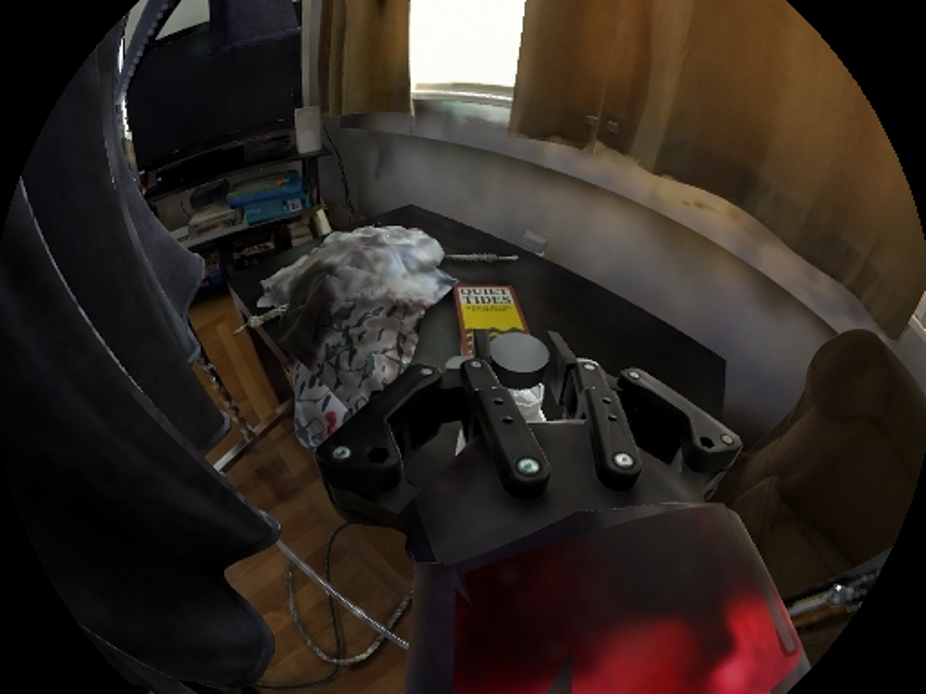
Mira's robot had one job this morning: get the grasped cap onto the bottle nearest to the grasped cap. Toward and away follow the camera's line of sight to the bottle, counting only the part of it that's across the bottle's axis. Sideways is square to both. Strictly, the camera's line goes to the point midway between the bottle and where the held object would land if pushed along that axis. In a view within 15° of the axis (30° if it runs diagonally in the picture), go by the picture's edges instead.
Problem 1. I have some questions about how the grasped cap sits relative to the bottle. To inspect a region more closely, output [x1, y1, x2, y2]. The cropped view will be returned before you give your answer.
[390, 290, 580, 480]
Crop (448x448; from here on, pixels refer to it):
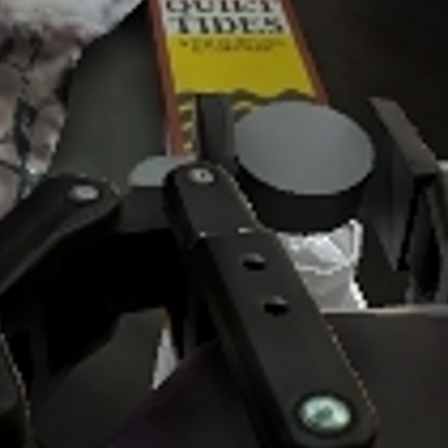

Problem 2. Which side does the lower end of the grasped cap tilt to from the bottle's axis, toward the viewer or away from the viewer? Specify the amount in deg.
Toward, 3 degrees

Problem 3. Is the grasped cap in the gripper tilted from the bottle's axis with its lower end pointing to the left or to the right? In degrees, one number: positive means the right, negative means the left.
5

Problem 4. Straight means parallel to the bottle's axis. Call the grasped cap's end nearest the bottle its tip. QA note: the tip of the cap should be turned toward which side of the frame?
Left

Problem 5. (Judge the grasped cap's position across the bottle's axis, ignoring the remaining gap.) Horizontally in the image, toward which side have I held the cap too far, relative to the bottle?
The left.
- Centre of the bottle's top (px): [312, 232]
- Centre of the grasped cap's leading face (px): [295, 186]
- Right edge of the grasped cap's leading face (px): [361, 203]
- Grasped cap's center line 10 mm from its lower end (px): [302, 152]
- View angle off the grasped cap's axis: 47 degrees
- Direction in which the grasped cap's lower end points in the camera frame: [-0.03, 0.77, 0.64]
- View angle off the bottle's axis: 41 degrees
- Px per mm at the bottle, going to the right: 4.3
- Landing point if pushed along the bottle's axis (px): [282, 226]
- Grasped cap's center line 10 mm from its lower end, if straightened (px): [305, 154]
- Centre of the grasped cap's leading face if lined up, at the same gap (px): [326, 193]
